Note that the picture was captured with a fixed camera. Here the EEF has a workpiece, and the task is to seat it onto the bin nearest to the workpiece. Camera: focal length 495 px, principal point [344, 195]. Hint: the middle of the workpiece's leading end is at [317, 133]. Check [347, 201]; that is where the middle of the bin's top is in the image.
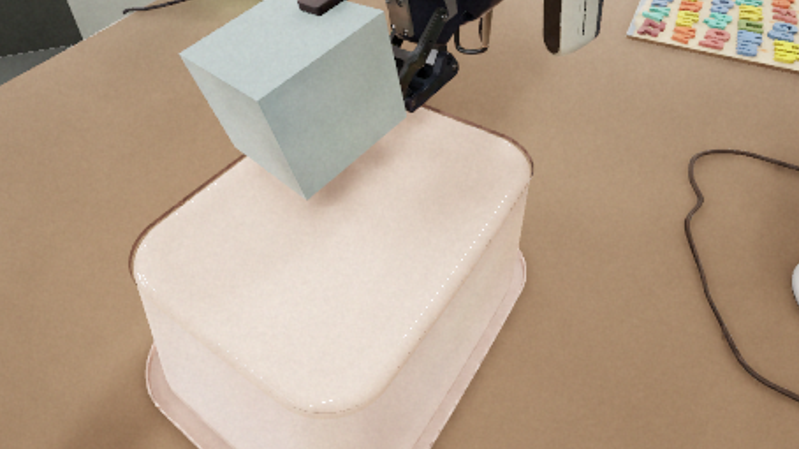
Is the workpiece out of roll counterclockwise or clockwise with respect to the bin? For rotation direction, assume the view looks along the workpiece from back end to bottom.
Clockwise

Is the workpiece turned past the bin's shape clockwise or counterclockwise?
clockwise

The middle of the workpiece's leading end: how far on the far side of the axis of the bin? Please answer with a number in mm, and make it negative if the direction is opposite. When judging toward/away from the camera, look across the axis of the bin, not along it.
26

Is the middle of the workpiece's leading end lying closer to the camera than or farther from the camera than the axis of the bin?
Farther

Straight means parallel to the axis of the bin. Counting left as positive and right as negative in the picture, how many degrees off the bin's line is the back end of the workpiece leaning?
15°

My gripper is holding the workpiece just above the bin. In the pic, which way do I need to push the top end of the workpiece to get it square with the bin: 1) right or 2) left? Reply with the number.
1

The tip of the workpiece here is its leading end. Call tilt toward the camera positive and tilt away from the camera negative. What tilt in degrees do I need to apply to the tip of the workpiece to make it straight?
+3°

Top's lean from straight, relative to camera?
3° toward the camera.

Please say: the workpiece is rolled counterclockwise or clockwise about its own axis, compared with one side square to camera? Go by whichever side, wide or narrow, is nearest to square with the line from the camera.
Counterclockwise
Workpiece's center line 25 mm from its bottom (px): [305, 105]
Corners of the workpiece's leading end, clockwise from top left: [235, 147], [325, 78], [407, 117], [307, 202]
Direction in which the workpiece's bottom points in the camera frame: [0.27, 0.64, 0.72]
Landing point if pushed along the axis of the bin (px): [320, 177]
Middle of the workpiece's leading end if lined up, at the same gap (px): [346, 155]
